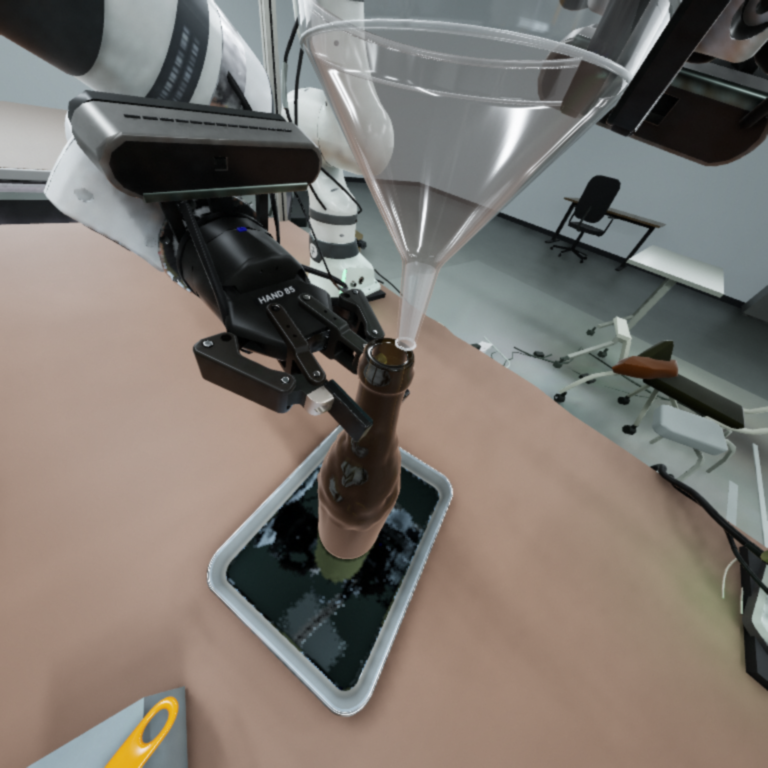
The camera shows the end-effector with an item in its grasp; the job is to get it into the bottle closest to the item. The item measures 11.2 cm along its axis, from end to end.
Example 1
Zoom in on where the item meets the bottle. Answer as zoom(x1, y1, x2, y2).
zoom(370, 260, 500, 390)
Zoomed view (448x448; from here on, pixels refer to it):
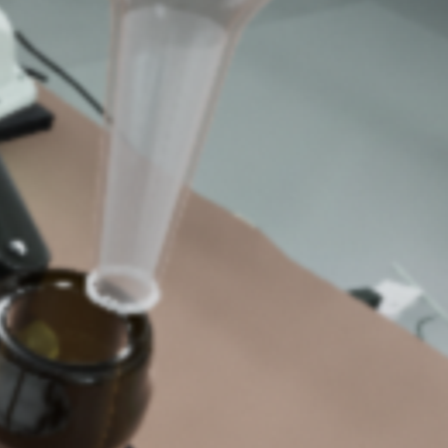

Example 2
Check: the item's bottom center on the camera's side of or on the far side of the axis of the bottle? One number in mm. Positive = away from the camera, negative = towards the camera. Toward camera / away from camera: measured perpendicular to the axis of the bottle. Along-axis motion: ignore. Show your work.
Bottom at (121, 292), bottle at (68, 320)
Gap along the axis ≈ 2.4 mm
Pushed straight in, it lands at (118, 304)
Its miss has a component of 27.9 px away from the camera
Scale that way ≈ 3.66 px/mm
Offset = 27.9 / 3.66 = 7.6 mm
Answer: 7.6

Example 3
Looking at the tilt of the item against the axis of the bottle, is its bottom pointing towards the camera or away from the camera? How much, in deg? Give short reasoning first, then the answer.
If it were straight, the item would be seen about 55° from end-on
It's seen about 56° from end-on
Its upper end leans 56 - 55 = 1° away from the camera, so its bottom points towards the camera
Answer: 1 degree towards

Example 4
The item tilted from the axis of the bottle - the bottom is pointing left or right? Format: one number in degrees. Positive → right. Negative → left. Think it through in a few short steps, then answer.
Bottom at (121, 292)
30 mm back along its center line: (155, 118)
If it were straight, that would be at (170, 122)
The difference has a component of 14.7 px left
At about 7.06 px/mm, that's 14.7 / 7.06 = 2.1 mm
Its upper end leans asin(2.1 / 30) = 4° that way, so its bottom points right
Answer: 4

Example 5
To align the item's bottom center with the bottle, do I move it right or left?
Left

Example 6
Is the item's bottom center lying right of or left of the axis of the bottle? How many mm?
7.1 mm right
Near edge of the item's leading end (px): (116, 314)
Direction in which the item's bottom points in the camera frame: [-0.11, 0.72, 0.68]
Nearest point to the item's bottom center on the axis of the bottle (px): (71, 308)
